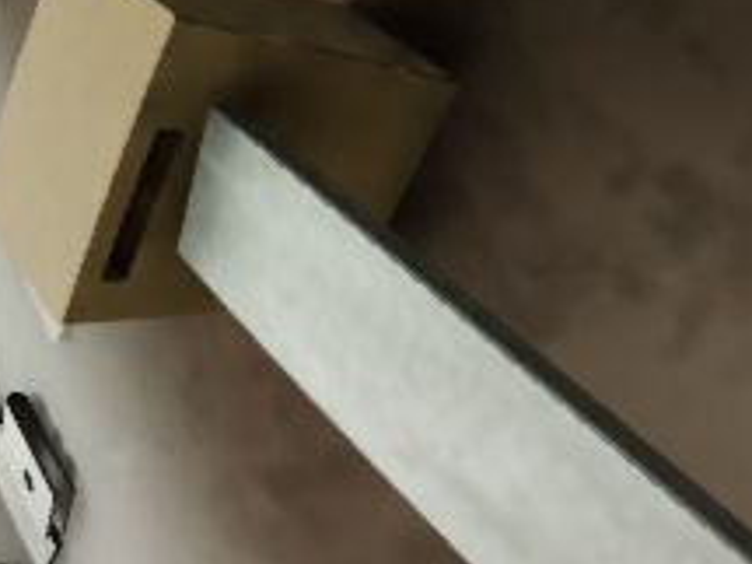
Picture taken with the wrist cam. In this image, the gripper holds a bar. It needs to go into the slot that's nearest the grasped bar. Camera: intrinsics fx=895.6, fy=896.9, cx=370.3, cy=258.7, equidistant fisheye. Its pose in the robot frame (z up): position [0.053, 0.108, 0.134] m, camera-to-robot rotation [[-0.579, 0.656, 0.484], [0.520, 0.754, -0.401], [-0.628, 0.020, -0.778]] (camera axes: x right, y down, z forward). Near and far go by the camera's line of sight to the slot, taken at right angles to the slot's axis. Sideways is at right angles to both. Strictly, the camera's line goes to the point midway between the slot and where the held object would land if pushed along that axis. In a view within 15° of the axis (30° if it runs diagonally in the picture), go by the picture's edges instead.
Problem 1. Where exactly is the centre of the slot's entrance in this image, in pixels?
[140, 208]
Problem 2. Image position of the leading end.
[203, 178]
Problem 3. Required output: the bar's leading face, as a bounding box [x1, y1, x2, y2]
[175, 99, 233, 252]
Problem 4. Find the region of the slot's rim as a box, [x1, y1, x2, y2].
[99, 127, 185, 282]
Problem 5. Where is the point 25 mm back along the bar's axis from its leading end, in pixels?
[301, 273]
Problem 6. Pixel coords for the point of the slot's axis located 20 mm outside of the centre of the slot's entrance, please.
[218, 292]
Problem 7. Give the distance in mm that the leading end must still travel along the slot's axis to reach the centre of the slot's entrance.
1.2 mm
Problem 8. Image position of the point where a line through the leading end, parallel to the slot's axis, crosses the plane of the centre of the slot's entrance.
[198, 173]
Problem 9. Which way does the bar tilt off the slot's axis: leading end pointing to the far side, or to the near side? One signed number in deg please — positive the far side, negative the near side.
5.0
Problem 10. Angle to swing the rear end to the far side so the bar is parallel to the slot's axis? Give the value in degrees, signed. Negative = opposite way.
5.0
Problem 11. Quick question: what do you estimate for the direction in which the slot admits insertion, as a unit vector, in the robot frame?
[0.25, -0.97, 0.00]
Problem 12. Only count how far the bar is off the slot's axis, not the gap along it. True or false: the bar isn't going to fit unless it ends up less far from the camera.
True
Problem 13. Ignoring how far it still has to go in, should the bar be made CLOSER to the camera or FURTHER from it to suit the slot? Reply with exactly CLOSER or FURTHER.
CLOSER
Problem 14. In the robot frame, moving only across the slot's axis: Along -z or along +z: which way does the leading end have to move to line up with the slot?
+z
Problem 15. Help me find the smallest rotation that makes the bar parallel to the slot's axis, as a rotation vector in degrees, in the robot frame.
[-4, -1, -2]
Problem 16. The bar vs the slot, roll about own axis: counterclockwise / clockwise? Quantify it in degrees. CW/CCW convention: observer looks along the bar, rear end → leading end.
Counterclockwise, 9.5°
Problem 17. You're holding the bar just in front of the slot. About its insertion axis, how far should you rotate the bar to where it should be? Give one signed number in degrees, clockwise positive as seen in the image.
+9.5°
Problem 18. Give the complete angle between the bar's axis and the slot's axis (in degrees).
5.0°
